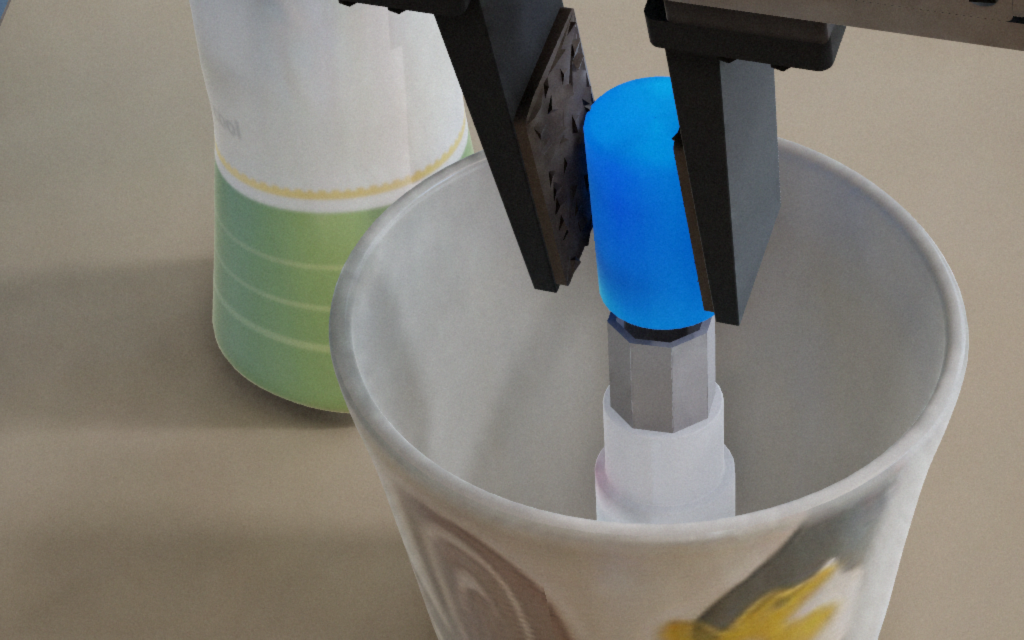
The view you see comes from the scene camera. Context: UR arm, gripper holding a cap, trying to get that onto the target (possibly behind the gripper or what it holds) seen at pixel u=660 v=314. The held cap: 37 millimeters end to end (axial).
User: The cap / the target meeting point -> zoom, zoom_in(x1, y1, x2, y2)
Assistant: zoom_in(480, 50, 890, 460)
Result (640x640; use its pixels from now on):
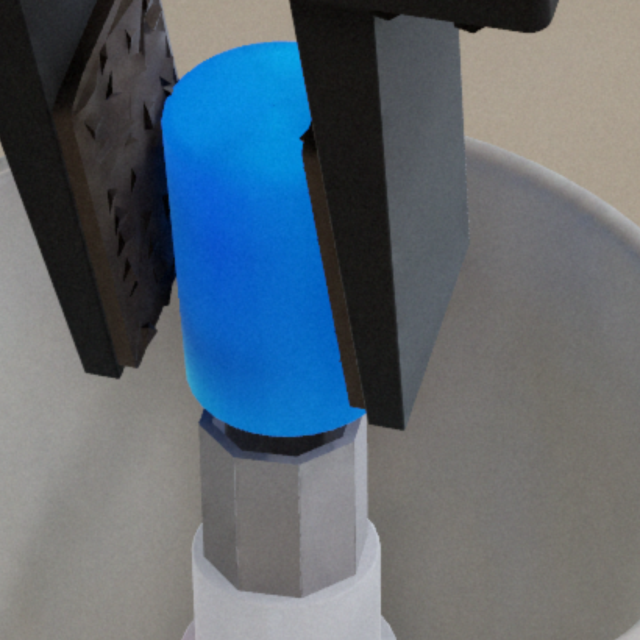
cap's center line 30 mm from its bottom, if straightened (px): [287, 143]
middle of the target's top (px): [282, 412]
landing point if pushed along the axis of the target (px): [293, 385]
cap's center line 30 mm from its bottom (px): [277, 157]
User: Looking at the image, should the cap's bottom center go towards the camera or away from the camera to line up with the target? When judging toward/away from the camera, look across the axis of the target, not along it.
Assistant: towards
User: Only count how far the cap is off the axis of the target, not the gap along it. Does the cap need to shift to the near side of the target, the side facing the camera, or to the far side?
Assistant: near
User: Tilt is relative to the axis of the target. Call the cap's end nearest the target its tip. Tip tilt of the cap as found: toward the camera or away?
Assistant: As found, the tip is tilted 5° away from the camera.
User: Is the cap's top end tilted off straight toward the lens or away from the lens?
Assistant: Toward the lens, 5 degrees.
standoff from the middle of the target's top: 3.0 mm
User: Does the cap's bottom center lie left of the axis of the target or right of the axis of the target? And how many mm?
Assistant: right, 1.3 mm
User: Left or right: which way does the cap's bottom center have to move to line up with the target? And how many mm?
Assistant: left, 1.3 mm
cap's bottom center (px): [292, 364]
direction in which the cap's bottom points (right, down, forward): [0.09, 0.73, 0.68]
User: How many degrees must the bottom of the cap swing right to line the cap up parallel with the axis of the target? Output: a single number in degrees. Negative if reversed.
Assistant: -2
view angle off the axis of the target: 52°
